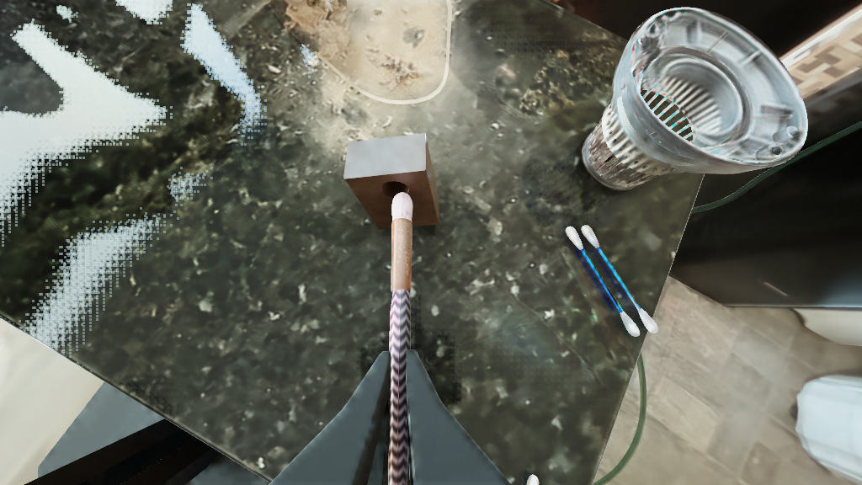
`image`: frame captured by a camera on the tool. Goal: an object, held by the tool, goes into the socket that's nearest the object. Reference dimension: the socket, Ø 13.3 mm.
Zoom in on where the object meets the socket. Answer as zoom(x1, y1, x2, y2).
zoom(330, 160, 430, 260)
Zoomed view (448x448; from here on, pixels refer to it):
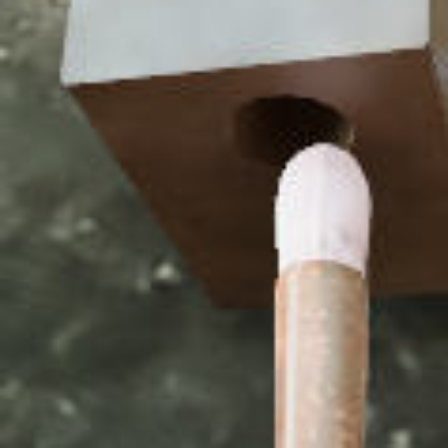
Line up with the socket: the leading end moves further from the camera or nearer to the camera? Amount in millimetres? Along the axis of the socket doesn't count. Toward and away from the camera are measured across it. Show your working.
Leading end at (324, 150), socket at (289, 133)
Gap along the axis ≈ 3.2 mm
Pushed straight in, it lands at (325, 124)
Its miss has a component of 11.0 px nearer to the camera
Scale that way ≈ 5.51 px/mm
Offset = 11.0 / 5.51 = 2.0 mm
=> Further, 2.0 mm
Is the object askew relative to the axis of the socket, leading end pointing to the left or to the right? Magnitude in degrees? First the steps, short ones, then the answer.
Leading end at (324, 150)
20 mm back along its center line: (321, 321)
If it were straight, that would be at (320, 323)
The difference has a component of 1.7 px to the right
At about 10.36 px/mm, that's 1.7 / 10.36 = 0.2 mm
Its back end leans asin(0.2 / 20) = 1° that way, so its leading end points to the left
=> Left, 1 degree
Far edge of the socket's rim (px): (289, 169)
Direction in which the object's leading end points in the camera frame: [-0.03, -0.90, 0.43]
